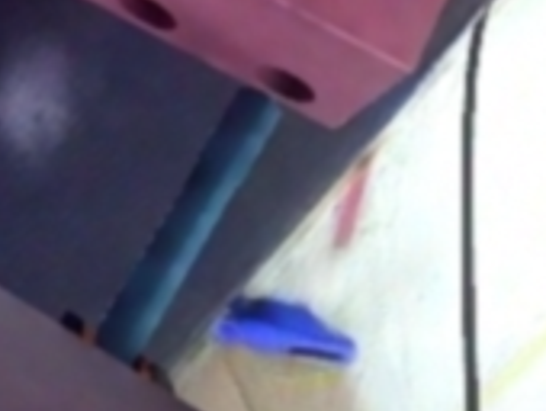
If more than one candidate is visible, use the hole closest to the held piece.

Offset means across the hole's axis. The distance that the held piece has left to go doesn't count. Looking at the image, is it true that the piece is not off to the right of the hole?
Yes
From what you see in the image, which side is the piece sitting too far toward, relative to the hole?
The left
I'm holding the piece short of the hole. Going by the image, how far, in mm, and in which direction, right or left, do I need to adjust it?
3 mm, right
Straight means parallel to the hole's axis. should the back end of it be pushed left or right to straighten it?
right
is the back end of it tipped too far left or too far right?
left
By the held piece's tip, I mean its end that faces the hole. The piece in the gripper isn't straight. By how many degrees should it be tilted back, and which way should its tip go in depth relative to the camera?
5°, tip toward the camera
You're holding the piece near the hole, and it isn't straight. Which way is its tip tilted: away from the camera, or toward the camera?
away
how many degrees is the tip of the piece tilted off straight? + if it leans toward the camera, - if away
-5°
